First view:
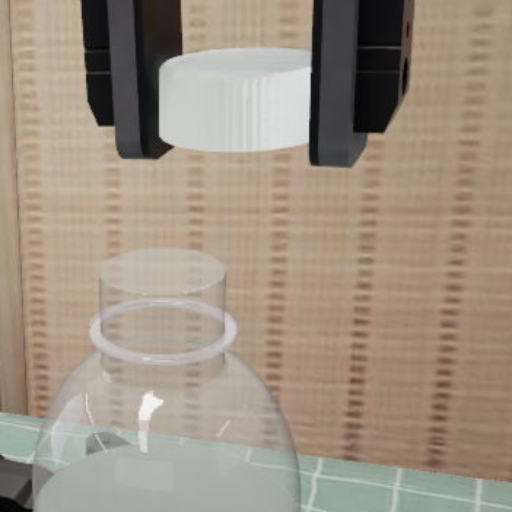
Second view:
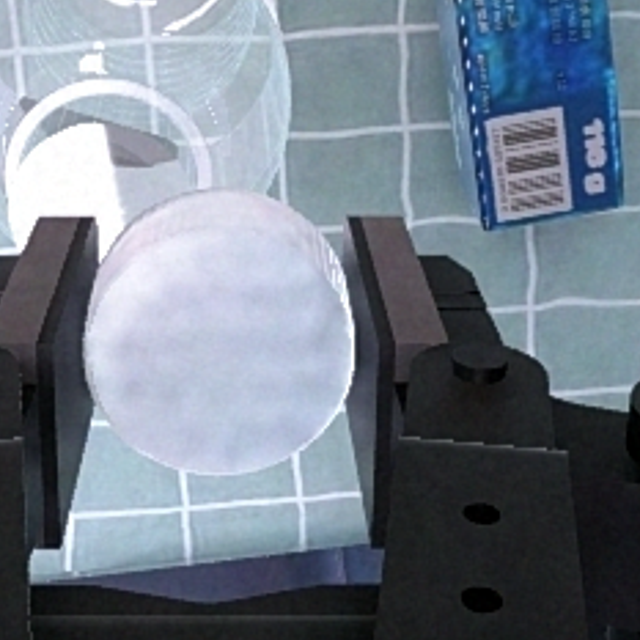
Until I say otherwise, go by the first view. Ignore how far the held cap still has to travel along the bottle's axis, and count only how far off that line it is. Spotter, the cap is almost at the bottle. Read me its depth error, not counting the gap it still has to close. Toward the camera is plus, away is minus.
+5 mm
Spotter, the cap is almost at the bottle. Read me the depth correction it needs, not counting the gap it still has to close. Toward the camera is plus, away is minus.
-5 mm
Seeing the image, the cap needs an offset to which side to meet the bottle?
The left
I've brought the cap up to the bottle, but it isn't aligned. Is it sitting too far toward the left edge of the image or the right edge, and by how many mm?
The right edge, 15 mm
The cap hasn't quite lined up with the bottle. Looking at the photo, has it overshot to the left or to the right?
It has overshot to the right.
